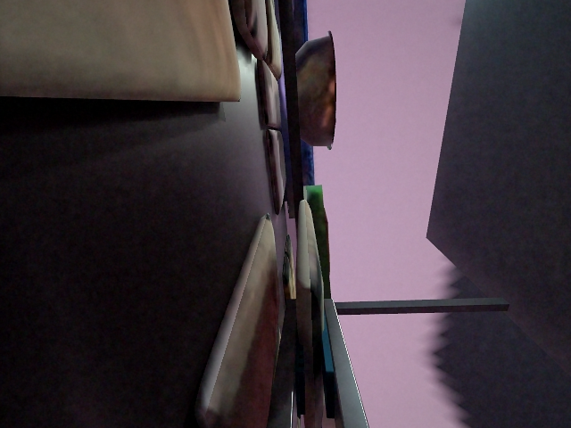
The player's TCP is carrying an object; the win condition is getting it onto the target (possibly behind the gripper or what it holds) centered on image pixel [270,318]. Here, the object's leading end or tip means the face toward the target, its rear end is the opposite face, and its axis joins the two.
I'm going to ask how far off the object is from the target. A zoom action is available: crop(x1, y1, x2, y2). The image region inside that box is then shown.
crop(90, 78, 440, 428)
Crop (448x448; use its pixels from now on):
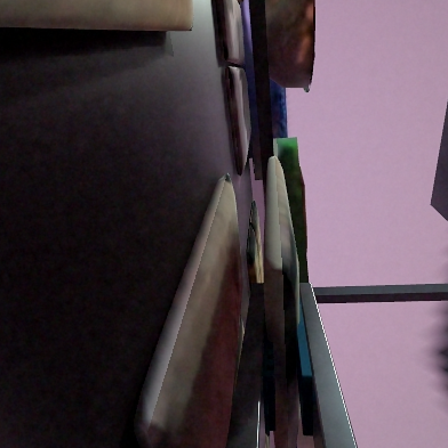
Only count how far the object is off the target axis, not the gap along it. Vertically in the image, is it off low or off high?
High
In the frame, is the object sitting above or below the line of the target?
Above
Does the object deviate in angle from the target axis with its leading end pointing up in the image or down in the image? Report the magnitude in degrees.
Up, 1°
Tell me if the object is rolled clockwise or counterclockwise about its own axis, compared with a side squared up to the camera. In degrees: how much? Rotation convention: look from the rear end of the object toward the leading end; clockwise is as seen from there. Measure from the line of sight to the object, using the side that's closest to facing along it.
Counterclockwise, 32°
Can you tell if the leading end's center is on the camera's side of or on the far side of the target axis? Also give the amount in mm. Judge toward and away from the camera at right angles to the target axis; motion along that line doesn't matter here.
Unclear from this view: probably between 8.0 mm to the camera's side and 7.0 mm to the far side. A closer look or another angle would help.
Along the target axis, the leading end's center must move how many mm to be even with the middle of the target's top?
22.8 mm
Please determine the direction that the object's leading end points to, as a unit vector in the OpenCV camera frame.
[-1.00, 0.04, 0.08]
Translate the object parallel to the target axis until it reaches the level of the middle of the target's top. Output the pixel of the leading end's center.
[231, 254]
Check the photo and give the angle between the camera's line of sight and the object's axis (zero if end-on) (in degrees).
88°
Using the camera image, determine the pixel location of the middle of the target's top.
[231, 307]
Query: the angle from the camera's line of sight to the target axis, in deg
81°
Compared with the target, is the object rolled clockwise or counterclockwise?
Clockwise
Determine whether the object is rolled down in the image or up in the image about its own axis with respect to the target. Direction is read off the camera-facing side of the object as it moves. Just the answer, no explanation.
Up
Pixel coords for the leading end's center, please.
[268, 253]
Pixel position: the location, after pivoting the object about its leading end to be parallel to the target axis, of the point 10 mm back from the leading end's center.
[284, 252]
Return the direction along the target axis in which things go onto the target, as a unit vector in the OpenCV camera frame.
[-0.99, 0.06, 0.08]
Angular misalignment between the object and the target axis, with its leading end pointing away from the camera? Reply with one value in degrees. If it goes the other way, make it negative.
-1
